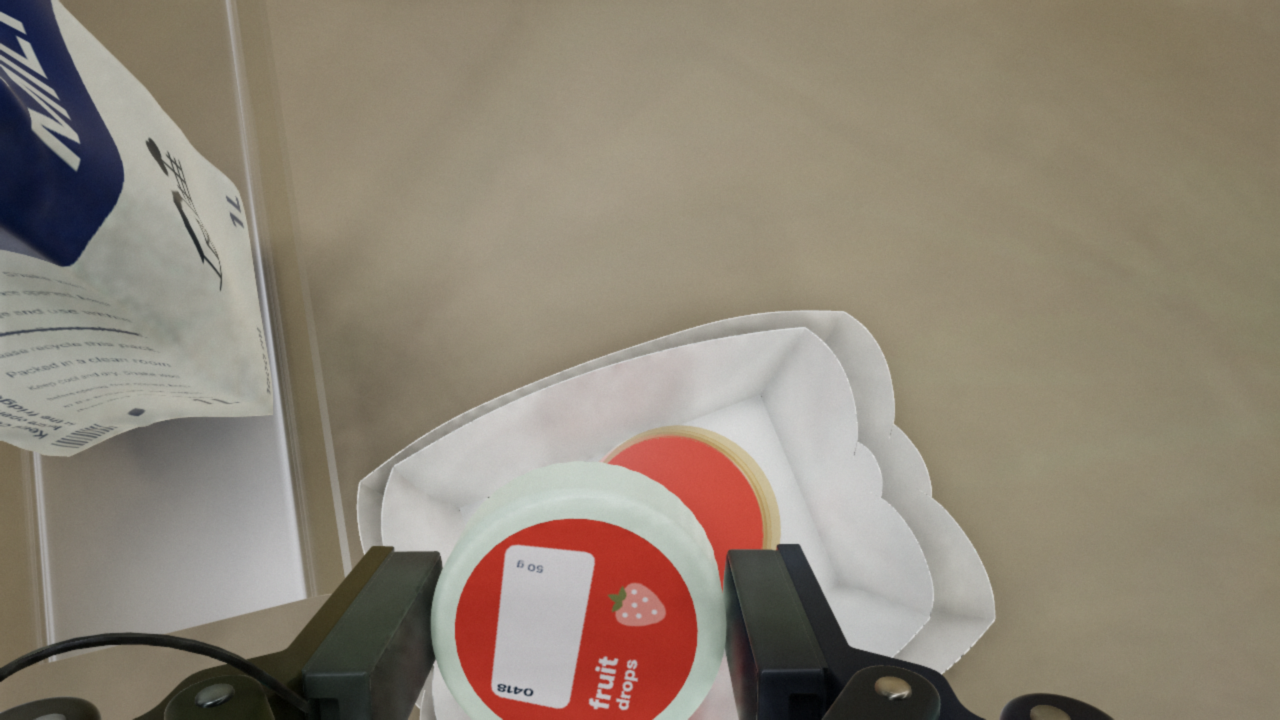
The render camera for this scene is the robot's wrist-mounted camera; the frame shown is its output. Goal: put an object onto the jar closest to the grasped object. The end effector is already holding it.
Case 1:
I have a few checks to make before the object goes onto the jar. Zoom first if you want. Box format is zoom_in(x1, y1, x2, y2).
zoom_in(340, 30, 1030, 720)
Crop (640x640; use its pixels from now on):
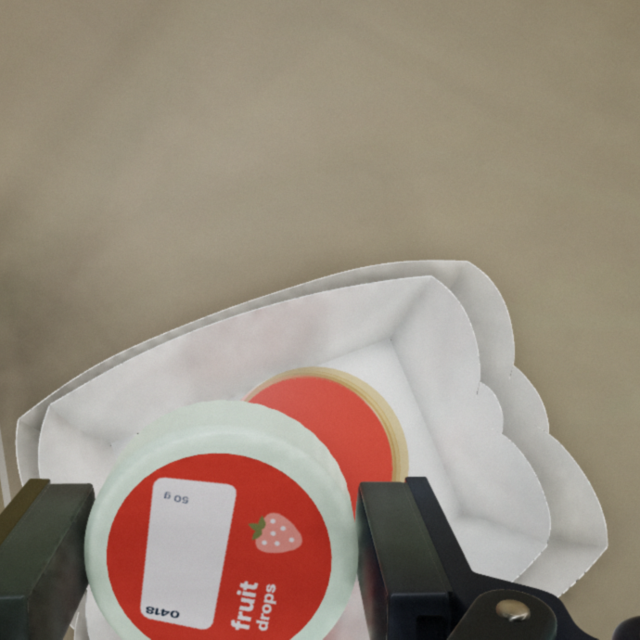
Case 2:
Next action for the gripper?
Swing the object's rear end 5 deg to the right and 25 deg toward the top of the picture, pivoting on its leading end. Move the object 22.8 mm to the right and 14.2 mm toward the top of the picture. Then guide it straight on.
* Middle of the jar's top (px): x=316, y=459
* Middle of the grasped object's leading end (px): x=226, y=519
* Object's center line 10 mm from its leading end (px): x=223, y=541
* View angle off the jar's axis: 9 deg
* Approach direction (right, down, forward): [-0.09, 0.26, 0.96]
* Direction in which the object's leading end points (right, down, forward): [0.00, -0.17, 0.98]
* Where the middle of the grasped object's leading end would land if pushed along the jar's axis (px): x=225, y=517
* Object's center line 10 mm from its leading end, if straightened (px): x=227, y=520
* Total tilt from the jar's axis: 26 deg
